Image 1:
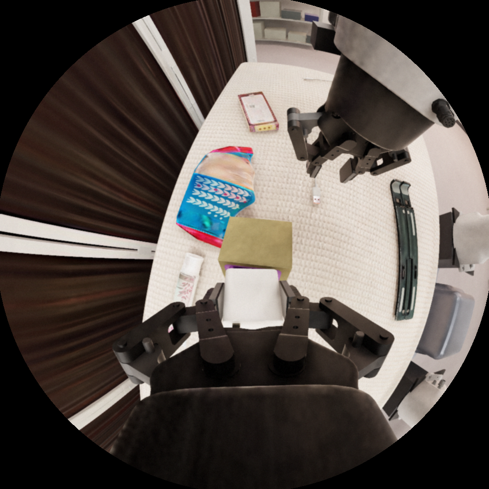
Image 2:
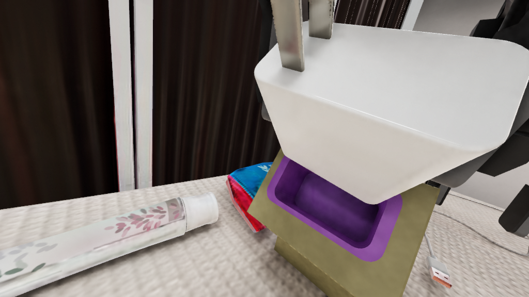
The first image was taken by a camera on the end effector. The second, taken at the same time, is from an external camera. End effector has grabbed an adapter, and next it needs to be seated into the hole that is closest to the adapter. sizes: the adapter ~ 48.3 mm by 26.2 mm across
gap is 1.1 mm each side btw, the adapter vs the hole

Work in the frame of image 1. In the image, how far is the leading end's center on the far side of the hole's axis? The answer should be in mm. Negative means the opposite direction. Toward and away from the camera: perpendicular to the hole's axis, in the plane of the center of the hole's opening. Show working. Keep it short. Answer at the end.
Image 1: leading end at (251, 276), hole at (252, 274)
Image 2: leading end at (335, 155), hole at (322, 194)
Let g be the gap along the axis, d the offset away from image 1's camera, and s the offset to the right in image 1
s ≈ -1.4 mm
In image 1 it looks 2.1 mm out along the axis: 0.91 g + 0.41 d = 2.1
In image 2 it looks -18.0 mm across the axis (down is positive): 0.98 d - 0.21 s = -18.0
Solving: g = 10.7 mm, d = -18.7 mm
Answer: -18.7
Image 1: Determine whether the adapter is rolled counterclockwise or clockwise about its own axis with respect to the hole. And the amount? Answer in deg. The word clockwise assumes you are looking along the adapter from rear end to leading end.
Clockwise, 5°
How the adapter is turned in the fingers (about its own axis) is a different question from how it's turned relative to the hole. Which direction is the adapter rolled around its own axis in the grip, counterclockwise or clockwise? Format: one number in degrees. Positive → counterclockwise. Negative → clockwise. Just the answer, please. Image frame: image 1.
-6
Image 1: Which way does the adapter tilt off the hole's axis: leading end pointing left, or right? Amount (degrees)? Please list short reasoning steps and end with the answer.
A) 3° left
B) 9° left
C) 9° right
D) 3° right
Leading end at (251, 276)
50 mm back along its center line: (252, 326)
If it were straight, that would be at (242, 327)
The difference has a component of 9.2 px right
At about 1.19 px/mm, that's 9.2 / 1.19 = 7.7 mm
Its rear end leans asin(7.7 / 50) = 9° that way, so its leading end points left
Answer: B
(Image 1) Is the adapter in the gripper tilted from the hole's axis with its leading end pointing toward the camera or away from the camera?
Away
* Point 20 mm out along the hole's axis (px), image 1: (250, 291)
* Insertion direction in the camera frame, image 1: [0.16, -0.82, 0.55]
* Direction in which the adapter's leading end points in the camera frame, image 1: [0.00, -0.74, 0.68]
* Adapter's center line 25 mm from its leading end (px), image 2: (343, 125)
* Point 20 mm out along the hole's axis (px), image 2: (313, 186)
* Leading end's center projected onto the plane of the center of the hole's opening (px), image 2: (337, 162)
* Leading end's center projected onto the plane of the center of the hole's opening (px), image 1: (252, 266)
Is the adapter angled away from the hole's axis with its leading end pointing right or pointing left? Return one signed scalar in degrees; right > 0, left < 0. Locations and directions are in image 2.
-12
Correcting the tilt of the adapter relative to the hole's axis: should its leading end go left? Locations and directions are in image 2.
No
